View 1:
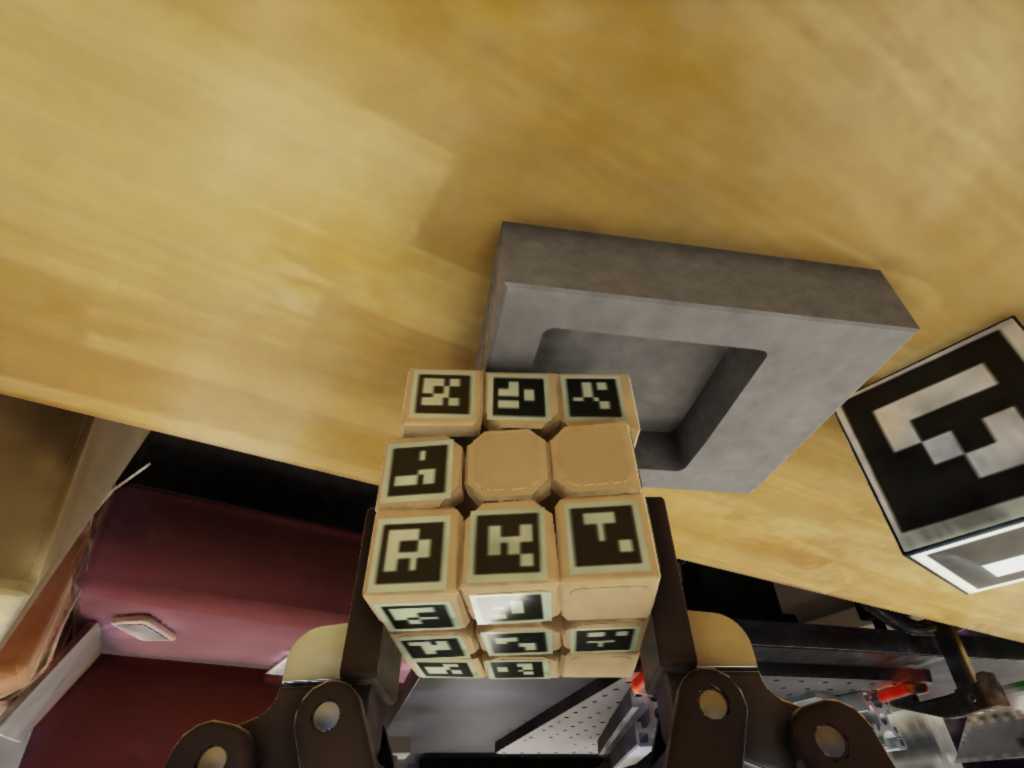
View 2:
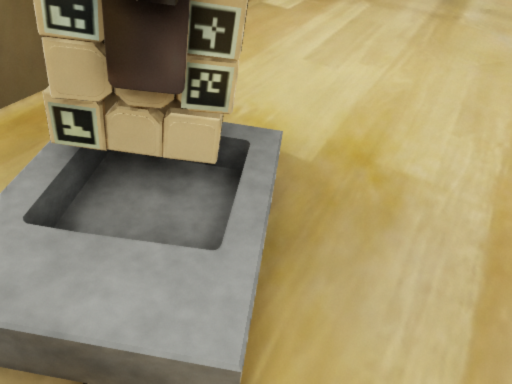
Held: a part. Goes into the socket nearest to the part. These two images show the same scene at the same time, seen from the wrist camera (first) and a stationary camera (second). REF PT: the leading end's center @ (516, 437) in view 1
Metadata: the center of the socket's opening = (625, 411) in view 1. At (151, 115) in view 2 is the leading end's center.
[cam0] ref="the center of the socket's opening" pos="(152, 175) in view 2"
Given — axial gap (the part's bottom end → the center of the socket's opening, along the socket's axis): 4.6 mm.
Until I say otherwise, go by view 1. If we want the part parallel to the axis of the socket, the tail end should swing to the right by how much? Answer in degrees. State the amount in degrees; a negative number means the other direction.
0
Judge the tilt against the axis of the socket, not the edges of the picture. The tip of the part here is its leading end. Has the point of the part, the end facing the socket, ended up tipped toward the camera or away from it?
Away from it
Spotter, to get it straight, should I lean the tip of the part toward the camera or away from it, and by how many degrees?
Toward the camera, 4°
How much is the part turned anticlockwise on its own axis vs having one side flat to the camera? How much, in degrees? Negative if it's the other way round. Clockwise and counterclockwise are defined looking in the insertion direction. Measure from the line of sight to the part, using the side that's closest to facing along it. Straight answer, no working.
-5
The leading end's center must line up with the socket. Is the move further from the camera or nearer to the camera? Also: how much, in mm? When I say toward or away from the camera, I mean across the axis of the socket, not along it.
nearer, 0.1 mm
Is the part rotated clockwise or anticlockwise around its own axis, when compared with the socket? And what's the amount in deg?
anticlockwise, 7°
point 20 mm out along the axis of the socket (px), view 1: (637, 472)
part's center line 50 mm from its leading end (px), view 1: (522, 613)
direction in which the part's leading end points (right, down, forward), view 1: [-0.02, -0.73, 0.69]
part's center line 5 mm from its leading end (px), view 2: (151, 104)
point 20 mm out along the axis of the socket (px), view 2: (147, 125)
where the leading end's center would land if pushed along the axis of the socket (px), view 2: (152, 125)
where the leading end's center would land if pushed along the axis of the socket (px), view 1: (516, 423)
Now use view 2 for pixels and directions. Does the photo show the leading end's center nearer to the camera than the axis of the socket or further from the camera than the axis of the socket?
further
